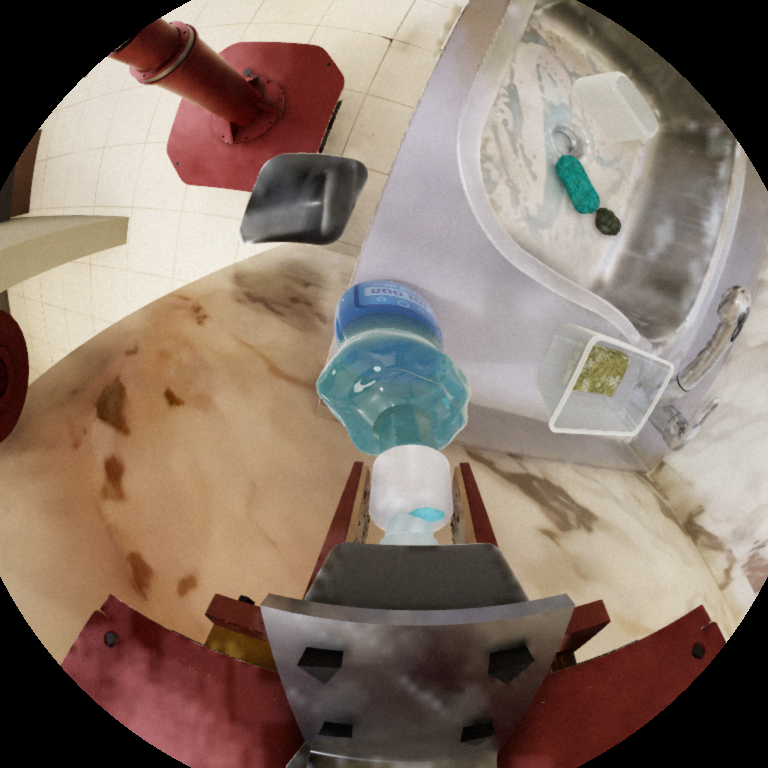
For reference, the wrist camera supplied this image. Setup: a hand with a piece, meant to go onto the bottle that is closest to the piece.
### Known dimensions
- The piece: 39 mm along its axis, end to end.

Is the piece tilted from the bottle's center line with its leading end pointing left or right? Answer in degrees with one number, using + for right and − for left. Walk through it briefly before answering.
Leading end at (411, 470)
30 mm back along its center line: (410, 537)
If it were straight, that would be at (421, 534)
The difference has a component of 11.6 px left
At about 2.96 px/mm, that's 11.6 / 2.96 = 3.9 mm
Its back end leans asin(3.9 / 30) = 7° that way, so its leading end points right
So: 7

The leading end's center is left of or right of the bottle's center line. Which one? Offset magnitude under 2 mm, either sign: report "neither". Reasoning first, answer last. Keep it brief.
Leading end at (411, 470), bottle at (409, 463)
Gap along the axis ≈ 4.0 mm
Pushed straight on, it lands at (410, 463)
Its miss has a component of 0.3 px right
Scale that way ≈ 2.42 px/mm
Offset = 0.3 / 2.42 = 0.1 mm
So: neither

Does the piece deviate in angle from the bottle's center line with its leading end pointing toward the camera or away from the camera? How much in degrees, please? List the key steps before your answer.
Leading end at (411, 470)
30 mm back along its center line: (410, 537)
If it were straight, that would be at (421, 534)
The difference has a component of 2.0 px away from the camera
At about 1.32 px/mm, that's 2.0 / 1.32 = 1.5 mm
Its back end leans asin(1.5 / 30) = 3° that way, so its leading end points toward the camera
So: toward, 3 degrees
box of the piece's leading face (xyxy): [373, 444, 449, 491]
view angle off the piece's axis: 53 degrees
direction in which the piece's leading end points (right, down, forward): [0.06, -0.59, 0.81]
